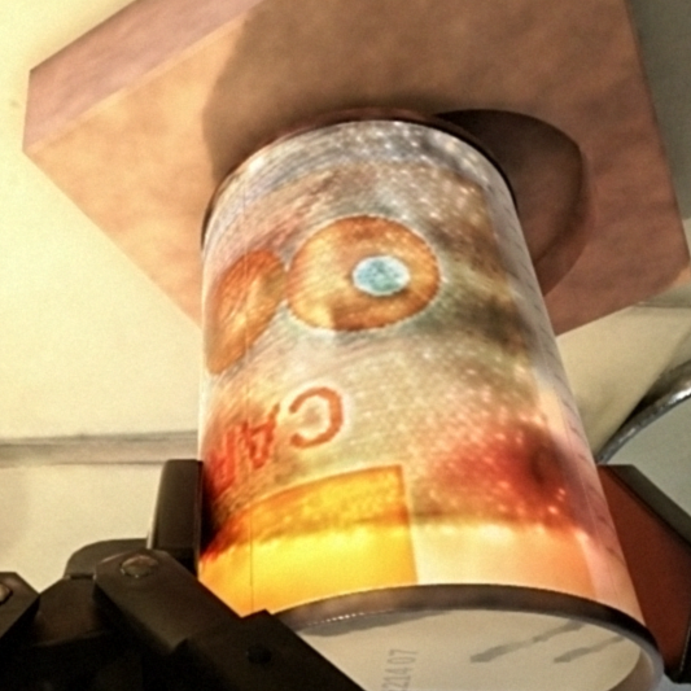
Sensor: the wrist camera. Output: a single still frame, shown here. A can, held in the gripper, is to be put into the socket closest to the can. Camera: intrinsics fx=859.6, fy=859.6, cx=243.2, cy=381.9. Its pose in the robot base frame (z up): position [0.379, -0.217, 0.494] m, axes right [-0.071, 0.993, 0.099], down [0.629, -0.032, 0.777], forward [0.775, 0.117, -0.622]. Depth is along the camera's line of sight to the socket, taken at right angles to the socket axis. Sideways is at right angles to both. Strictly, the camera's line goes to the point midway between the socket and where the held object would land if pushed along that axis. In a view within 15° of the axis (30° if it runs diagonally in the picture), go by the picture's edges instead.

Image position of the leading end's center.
x=356, y=242

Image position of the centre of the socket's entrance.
x=437, y=247

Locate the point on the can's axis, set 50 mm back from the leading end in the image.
x=378, y=409

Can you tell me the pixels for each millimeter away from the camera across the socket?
2.8

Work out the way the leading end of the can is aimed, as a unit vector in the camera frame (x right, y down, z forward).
[-0.01, -0.78, 0.62]

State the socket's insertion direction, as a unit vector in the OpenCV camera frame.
[-0.10, -0.78, 0.62]

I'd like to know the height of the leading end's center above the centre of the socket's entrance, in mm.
4.7 mm

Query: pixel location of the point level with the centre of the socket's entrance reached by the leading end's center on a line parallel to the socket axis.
x=352, y=229

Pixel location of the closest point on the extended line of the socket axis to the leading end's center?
x=441, y=259

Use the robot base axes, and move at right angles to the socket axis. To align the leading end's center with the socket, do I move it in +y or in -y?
+y

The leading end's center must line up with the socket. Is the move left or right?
right

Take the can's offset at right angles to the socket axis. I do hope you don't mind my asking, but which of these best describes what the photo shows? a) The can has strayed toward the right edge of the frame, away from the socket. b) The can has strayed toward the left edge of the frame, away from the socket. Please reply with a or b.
b

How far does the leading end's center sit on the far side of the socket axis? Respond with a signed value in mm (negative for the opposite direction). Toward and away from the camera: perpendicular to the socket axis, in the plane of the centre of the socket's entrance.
-15.1

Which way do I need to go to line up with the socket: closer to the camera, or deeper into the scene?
Deeper into the scene.

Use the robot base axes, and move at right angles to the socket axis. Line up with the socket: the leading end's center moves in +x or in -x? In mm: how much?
+x, 6.1 mm

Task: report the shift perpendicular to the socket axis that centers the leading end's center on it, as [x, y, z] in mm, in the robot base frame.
[6.1, 22.9, 0.0]

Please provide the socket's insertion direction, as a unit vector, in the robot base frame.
[0.00, 0.00, -1.00]

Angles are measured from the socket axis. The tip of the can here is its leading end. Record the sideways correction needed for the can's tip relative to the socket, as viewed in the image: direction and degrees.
Left, 5°

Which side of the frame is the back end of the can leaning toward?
Left
